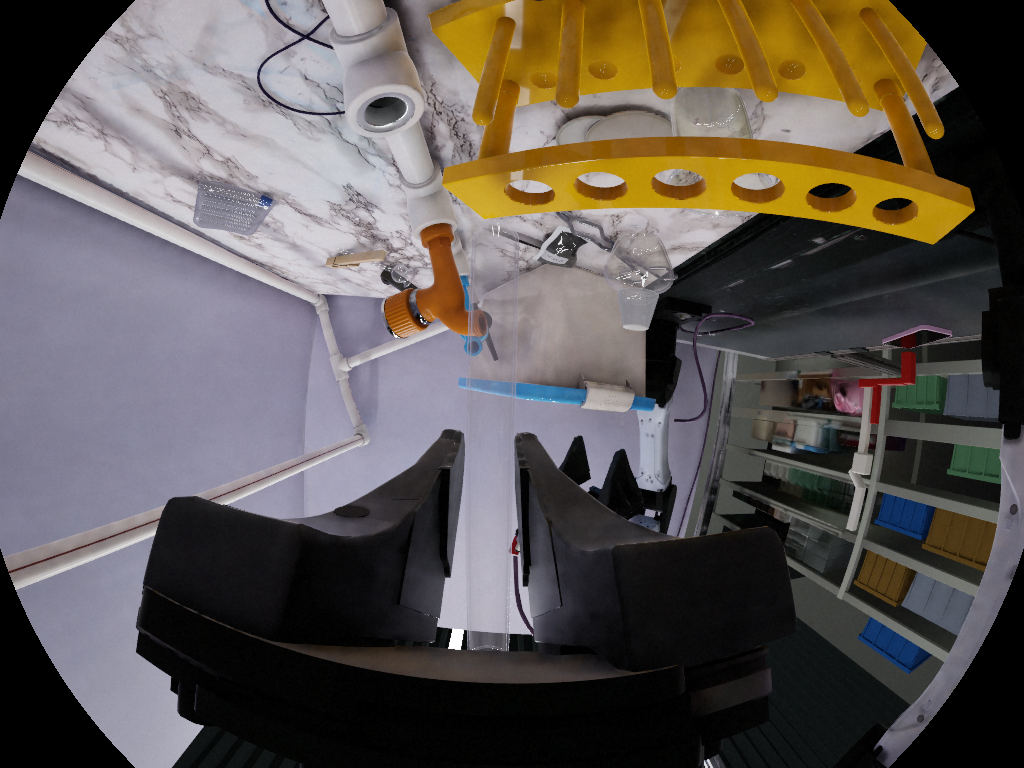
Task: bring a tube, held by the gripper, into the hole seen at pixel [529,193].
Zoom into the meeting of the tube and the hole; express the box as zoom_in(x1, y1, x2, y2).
zoom_in(400, 160, 640, 400)
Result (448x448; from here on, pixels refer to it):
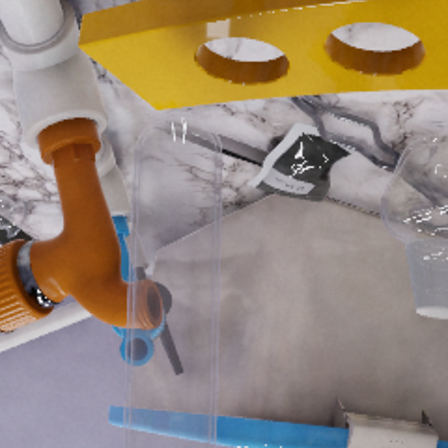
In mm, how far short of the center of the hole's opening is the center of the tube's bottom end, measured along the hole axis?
16.6 mm
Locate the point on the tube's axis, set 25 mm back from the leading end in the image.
(176, 218)
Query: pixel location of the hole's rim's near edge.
(247, 39)
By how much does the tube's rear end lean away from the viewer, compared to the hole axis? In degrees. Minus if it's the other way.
-1
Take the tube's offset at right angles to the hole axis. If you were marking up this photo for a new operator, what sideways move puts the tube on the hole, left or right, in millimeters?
Right, 12.5 mm
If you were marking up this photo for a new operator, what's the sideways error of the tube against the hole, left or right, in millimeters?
Left, 12.5 mm
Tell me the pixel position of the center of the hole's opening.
(242, 62)
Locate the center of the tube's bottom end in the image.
(180, 115)
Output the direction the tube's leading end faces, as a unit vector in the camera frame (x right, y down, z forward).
[0.02, -1.00, 0.01]
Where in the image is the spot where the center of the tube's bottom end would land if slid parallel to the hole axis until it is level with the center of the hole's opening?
(189, 55)
